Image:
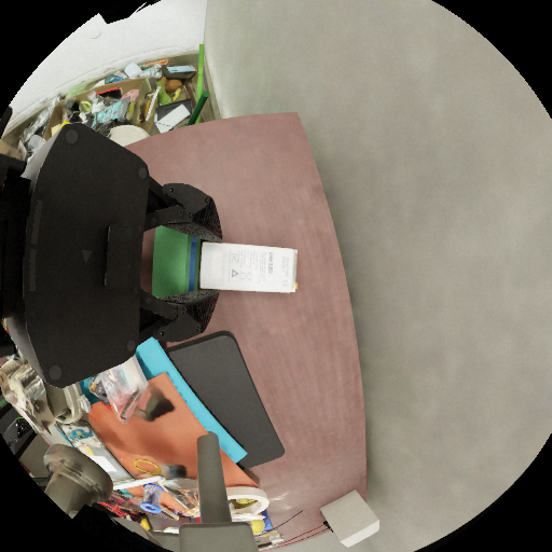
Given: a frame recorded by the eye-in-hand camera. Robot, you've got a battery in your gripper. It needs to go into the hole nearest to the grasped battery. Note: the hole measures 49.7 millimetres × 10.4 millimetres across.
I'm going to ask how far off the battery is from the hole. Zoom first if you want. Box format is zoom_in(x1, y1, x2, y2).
zoom_in(150, 170, 350, 370)
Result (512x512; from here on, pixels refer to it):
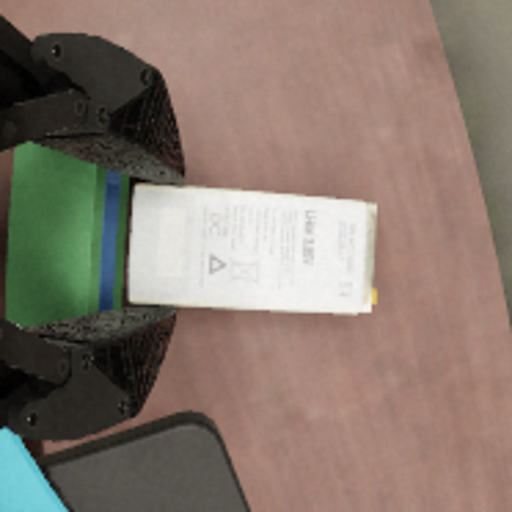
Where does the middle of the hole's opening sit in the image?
(108, 249)
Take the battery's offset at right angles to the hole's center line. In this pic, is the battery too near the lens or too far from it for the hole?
Too far
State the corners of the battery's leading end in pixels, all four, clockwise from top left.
(134, 182), (135, 184), (127, 301), (125, 302)
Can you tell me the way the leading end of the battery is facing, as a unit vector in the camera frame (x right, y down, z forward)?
[-0.97, -0.06, -0.25]
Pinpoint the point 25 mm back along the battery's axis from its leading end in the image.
(196, 246)
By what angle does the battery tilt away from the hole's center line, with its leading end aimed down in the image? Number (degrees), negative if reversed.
+1
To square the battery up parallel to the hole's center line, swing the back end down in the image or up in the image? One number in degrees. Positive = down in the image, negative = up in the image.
+1
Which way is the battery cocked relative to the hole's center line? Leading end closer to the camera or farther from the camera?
Closer
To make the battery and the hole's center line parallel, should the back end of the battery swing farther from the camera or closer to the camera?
Closer
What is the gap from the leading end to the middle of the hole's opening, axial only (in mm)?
5.0
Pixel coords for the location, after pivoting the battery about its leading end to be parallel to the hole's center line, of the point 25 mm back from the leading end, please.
(193, 247)
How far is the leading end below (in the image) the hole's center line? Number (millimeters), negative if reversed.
-3.0
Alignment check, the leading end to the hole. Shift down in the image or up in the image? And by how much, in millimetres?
3.0 mm down
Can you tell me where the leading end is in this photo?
(129, 242)
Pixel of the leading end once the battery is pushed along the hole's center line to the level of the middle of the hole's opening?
(117, 241)
